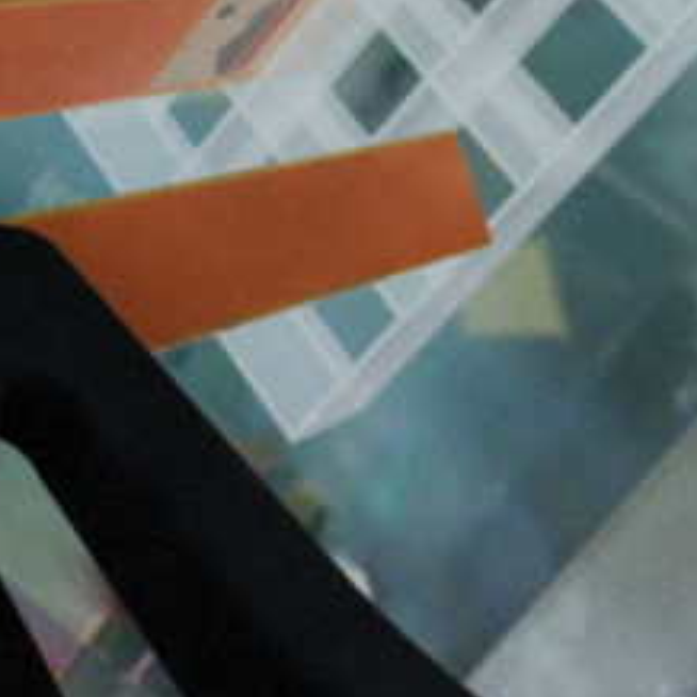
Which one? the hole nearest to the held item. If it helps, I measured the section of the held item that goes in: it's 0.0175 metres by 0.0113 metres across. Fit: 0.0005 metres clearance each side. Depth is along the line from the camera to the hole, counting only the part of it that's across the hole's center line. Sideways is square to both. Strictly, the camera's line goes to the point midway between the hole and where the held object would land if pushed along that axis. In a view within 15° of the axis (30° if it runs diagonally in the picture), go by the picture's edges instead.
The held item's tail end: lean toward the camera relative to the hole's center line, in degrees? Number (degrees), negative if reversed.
-1
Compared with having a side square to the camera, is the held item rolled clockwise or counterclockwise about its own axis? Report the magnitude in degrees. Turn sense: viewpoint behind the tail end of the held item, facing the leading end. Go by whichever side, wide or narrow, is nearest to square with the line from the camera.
4° counterclockwise
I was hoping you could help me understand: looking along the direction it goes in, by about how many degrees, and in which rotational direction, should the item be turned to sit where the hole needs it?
24° counterclockwise
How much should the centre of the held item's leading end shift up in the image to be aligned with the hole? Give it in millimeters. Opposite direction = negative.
0.7
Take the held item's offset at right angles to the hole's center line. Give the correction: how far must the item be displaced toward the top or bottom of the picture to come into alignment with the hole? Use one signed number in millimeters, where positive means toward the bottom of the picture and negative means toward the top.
-0.7 mm
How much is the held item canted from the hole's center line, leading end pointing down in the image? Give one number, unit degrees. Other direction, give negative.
1
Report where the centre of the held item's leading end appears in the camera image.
(403, 209)
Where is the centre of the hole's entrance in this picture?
(415, 198)
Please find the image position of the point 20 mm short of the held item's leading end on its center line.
(284, 241)
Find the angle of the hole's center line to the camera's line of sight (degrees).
32
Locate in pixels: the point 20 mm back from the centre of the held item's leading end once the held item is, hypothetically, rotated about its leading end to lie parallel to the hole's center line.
(288, 245)
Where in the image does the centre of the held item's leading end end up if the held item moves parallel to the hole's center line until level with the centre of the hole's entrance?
(415, 206)
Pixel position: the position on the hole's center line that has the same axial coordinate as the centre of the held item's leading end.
(402, 202)
